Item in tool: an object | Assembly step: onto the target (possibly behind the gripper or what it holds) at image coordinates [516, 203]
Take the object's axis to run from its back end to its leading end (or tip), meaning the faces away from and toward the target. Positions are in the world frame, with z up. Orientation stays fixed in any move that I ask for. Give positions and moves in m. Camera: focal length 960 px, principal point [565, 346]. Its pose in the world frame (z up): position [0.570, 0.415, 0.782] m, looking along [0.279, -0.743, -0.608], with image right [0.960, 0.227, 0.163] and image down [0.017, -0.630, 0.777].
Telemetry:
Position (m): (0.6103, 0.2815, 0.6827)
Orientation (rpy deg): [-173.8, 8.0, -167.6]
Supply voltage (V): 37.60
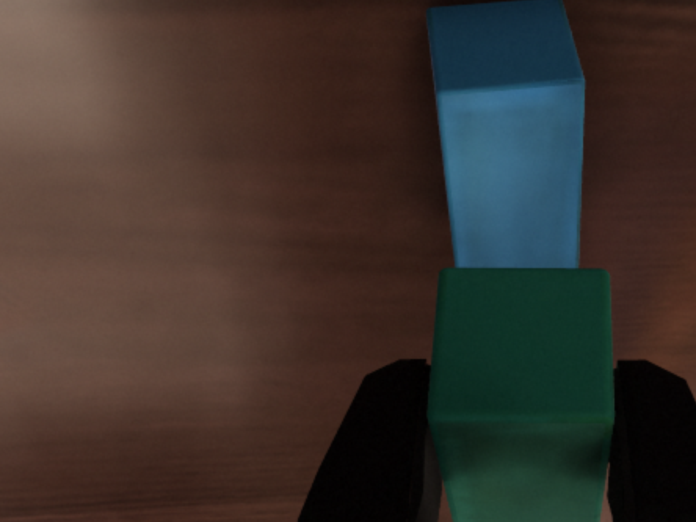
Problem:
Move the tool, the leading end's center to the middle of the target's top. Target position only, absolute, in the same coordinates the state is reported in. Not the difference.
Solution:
(0.6113, 0.2890, 0.6479)
